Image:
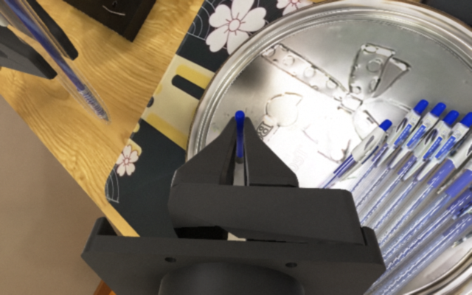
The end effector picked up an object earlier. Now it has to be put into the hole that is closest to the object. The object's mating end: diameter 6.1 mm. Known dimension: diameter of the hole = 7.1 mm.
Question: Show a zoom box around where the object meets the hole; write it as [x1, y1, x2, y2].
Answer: [190, 90, 290, 190]
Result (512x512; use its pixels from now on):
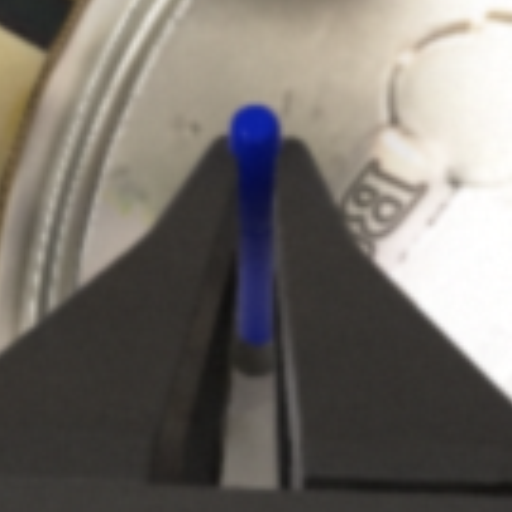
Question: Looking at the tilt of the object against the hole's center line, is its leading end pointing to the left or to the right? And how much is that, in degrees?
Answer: right, 6°
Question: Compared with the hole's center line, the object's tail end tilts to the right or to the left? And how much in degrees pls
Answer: left, 6°
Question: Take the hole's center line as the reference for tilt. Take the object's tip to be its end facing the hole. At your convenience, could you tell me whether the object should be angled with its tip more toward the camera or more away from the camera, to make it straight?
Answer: Toward
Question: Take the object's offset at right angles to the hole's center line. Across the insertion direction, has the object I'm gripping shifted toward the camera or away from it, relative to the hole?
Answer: It has shifted away from the camera.
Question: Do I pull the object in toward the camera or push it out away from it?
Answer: Pull it in toward the camera, 1.9 mm.
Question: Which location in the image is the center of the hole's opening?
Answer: (254, 358)
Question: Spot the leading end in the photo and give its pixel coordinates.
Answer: (258, 327)
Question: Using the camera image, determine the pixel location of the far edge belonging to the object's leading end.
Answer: (262, 309)
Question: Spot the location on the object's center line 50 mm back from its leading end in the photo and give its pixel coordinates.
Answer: (255, 148)
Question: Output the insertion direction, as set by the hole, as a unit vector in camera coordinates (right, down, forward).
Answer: [-0.12, 0.58, 0.81]
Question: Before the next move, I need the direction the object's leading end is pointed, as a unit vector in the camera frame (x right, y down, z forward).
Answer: [0.02, 0.45, 0.89]
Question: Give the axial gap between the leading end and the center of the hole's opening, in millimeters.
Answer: 5.4 mm
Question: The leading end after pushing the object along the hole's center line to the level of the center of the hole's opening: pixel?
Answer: (254, 347)
